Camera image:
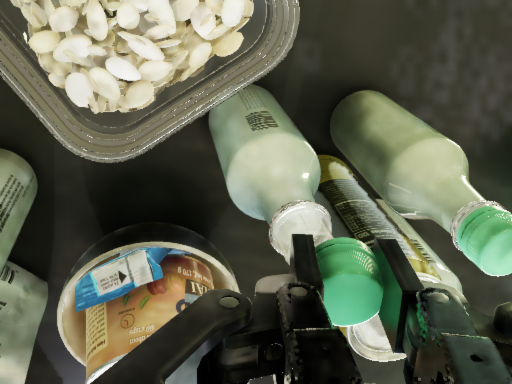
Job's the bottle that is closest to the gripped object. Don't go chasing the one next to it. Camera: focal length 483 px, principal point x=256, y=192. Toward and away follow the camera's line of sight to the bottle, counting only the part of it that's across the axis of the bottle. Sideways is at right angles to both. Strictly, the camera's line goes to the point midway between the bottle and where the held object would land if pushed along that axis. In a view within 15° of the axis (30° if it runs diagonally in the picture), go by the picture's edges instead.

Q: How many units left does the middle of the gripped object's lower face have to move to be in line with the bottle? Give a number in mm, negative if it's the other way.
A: 7.0
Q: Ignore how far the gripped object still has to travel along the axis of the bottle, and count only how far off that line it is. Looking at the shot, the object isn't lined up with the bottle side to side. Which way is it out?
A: Right
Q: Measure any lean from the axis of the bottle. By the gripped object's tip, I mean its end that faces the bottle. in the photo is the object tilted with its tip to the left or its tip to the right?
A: right
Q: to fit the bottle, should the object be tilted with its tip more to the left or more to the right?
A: left
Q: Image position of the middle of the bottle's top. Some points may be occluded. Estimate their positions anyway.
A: x=312, y=253
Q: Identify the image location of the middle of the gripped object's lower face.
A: x=340, y=265
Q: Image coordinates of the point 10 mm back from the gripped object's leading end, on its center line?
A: x=344, y=283
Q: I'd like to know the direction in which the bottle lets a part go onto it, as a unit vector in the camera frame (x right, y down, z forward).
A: [-0.19, -0.46, 0.87]
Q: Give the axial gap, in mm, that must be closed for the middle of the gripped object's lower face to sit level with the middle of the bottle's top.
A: 11.8 mm
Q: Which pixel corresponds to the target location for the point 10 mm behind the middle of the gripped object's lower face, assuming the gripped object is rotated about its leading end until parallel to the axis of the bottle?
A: x=350, y=282
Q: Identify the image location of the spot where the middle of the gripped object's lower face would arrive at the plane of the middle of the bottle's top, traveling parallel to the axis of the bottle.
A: x=329, y=247
